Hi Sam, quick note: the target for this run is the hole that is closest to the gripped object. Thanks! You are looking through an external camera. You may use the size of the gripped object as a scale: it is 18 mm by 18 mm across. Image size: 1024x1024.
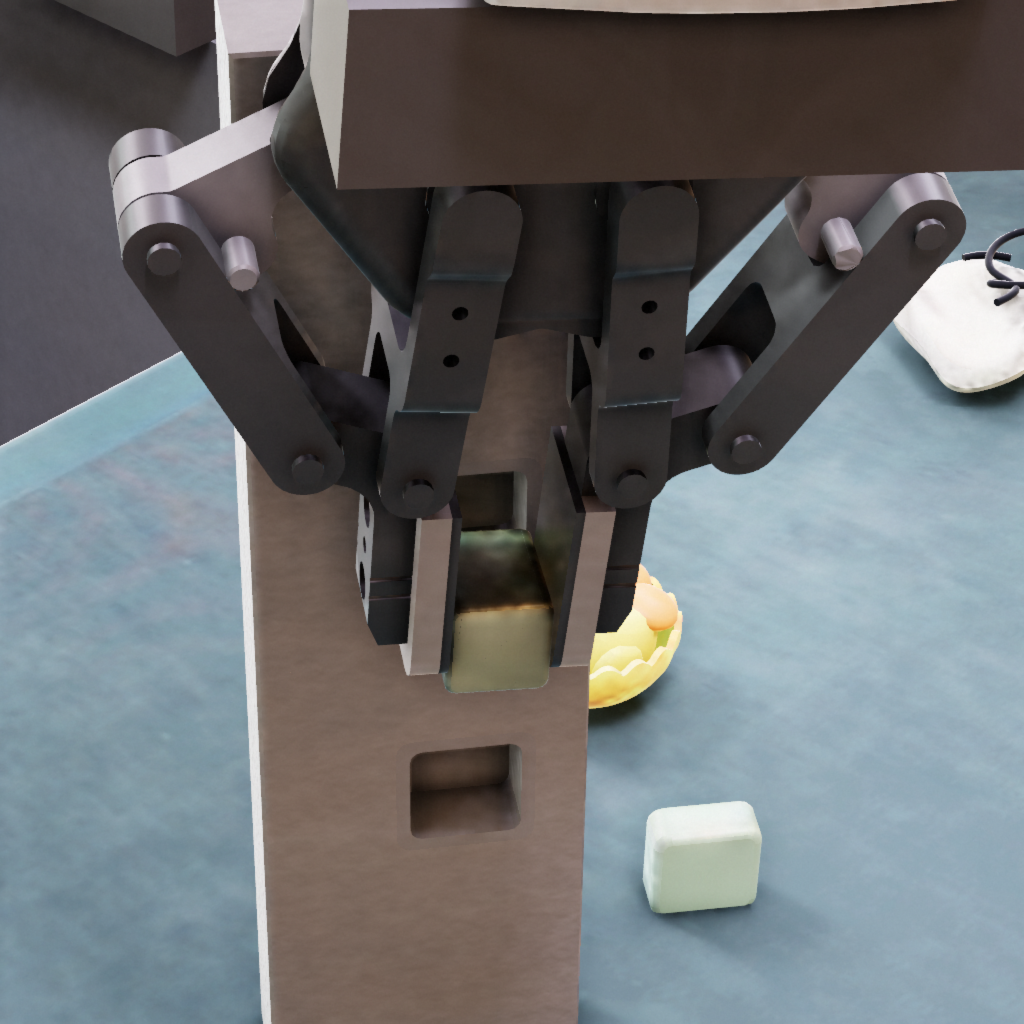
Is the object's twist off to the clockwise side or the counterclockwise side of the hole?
clockwise
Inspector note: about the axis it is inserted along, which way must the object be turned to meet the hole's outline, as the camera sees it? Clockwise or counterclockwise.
counterclockwise
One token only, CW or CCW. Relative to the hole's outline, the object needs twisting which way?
CCW
